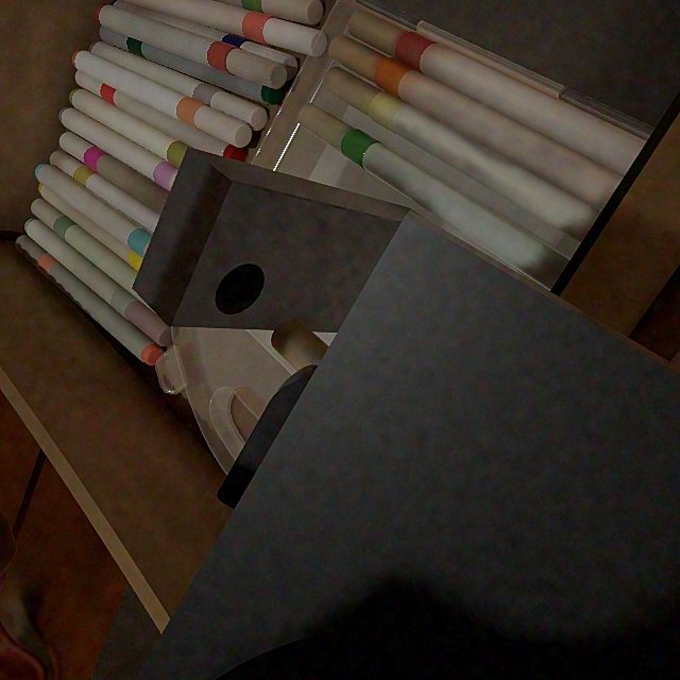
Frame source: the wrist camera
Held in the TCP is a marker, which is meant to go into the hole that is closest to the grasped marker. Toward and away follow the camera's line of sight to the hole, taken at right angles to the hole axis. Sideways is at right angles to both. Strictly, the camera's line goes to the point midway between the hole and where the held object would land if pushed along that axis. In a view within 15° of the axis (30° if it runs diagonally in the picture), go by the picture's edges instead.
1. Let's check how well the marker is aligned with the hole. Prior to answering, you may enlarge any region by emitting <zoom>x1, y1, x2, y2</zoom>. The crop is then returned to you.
<zoom>210, 240, 350, 380</zoom>
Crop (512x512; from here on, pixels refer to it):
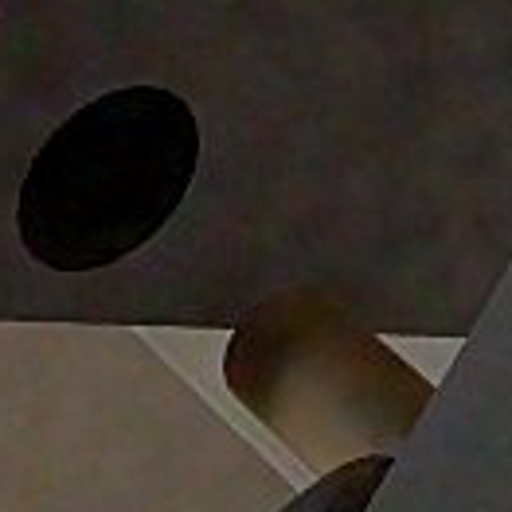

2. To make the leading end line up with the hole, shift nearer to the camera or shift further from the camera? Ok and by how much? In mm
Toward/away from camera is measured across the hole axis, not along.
9.7 mm nearer

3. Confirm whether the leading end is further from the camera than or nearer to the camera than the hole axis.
further
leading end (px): (273, 338)
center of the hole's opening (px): (110, 180)
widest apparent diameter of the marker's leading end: 138 px
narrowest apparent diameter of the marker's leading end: 84 px
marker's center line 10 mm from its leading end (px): (360, 416)
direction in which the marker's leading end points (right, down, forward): [-0.63, -0.54, 0.56]
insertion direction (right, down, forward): [-0.64, -0.55, 0.54]
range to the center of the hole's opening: 19.3 cm
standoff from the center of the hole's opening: 12.5 mm
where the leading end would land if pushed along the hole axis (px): (169, 245)
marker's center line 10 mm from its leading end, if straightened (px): (362, 418)
